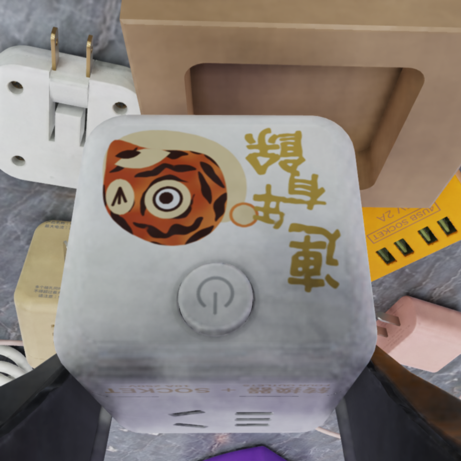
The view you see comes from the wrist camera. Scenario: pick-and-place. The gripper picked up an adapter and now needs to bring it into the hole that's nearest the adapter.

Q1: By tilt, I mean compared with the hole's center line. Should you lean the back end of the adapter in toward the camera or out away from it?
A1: away

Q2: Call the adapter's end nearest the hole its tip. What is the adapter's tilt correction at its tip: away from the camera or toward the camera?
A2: The tip needs 4.4° toward the camera.

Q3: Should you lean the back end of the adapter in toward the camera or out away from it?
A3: away

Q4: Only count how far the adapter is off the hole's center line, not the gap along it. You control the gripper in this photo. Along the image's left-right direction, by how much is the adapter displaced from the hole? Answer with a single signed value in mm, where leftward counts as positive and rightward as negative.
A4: +19.8 mm

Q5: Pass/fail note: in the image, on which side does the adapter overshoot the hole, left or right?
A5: Left

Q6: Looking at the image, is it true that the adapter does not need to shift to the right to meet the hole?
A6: No

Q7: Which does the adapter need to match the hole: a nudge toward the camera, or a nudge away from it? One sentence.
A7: It needs a nudge away from the camera.

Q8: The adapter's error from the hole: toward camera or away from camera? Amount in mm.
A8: Toward camera, 15.9 mm.

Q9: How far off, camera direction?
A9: 15.9 mm too close to the camera.
